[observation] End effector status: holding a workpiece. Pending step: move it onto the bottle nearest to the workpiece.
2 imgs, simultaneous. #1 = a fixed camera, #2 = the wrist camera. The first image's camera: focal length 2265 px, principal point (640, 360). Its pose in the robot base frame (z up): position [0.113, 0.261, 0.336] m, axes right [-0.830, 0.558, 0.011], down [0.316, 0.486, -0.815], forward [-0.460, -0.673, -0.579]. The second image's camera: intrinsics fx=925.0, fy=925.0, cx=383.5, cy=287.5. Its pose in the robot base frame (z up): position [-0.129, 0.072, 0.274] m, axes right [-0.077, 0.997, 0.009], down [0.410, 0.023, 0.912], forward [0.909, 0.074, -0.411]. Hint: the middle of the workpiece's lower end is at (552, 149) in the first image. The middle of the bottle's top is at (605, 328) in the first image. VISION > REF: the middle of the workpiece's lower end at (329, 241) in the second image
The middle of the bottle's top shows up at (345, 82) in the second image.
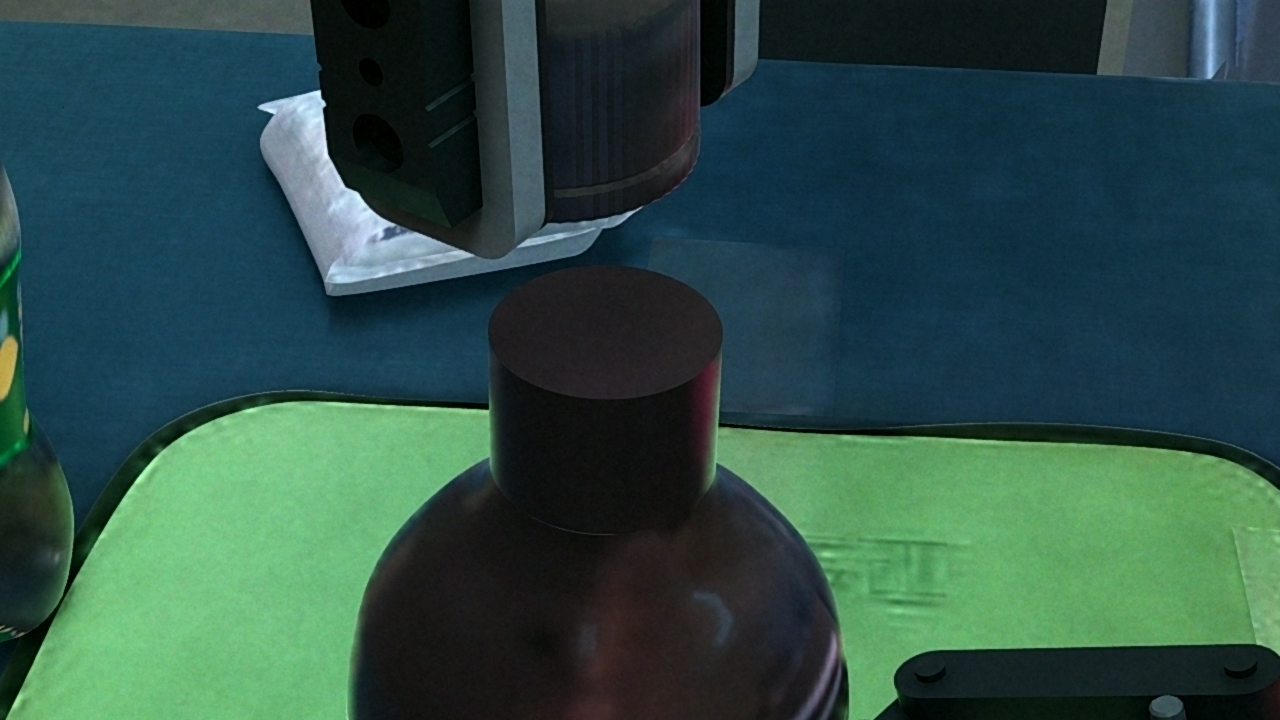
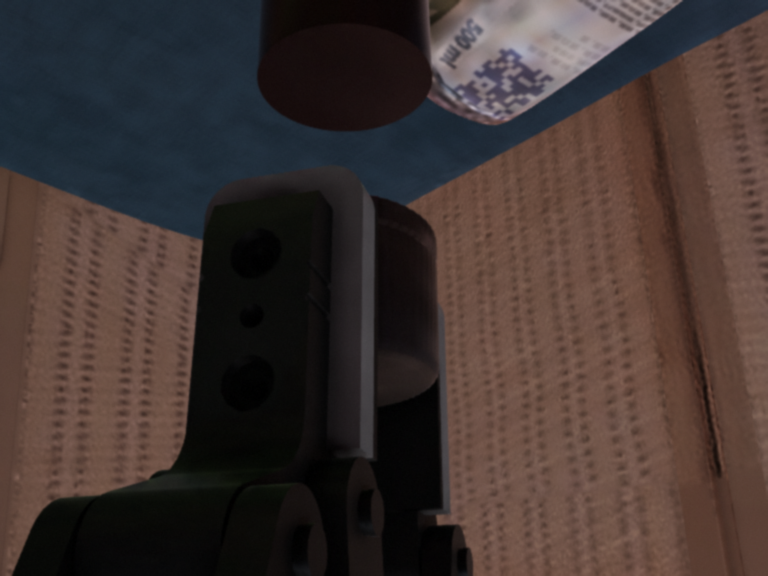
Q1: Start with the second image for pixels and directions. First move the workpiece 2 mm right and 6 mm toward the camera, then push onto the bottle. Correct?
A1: Yes. It's already straight, so go ahead.
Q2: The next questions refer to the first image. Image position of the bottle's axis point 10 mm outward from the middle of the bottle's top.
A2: (605, 257)
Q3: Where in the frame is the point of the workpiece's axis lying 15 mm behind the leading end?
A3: (549, 28)
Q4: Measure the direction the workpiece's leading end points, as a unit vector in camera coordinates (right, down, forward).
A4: [0.00, 0.81, 0.59]
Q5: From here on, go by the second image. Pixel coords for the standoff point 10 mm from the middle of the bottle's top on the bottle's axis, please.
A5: (344, 135)
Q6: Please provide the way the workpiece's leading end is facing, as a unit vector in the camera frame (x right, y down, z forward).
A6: [-0.01, -0.92, 0.40]
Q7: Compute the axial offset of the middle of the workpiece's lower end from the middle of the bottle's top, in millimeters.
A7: 25 mm
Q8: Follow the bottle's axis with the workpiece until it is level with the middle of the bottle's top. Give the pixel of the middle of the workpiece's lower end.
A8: (331, 104)
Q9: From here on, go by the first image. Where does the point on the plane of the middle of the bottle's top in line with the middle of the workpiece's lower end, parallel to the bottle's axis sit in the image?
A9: (554, 336)
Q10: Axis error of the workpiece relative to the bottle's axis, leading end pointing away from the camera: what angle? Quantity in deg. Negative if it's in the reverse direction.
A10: 1
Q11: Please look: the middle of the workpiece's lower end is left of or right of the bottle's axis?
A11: left
